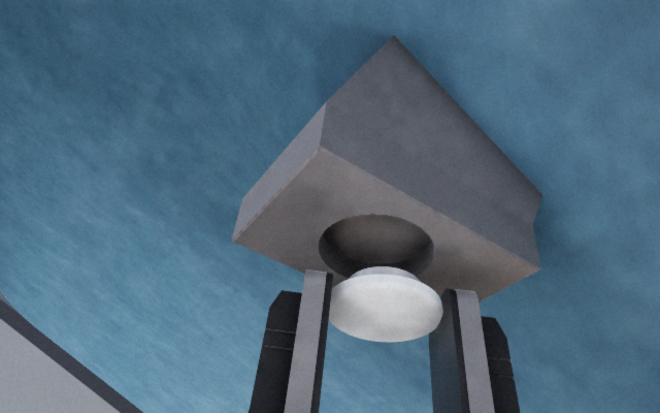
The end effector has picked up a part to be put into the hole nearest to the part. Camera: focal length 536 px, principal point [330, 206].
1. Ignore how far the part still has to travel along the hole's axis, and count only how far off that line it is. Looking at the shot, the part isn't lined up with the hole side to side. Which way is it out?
Right

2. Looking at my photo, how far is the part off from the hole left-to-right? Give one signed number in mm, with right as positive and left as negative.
+2.5 mm

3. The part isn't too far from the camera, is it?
Yes, it is.

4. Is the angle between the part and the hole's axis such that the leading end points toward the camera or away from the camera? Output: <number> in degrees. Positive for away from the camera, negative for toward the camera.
-1
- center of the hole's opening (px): [375, 251]
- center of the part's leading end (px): [384, 287]
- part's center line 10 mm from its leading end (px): [383, 322]
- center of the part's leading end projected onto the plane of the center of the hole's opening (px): [385, 256]
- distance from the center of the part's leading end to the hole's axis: 3.2 mm
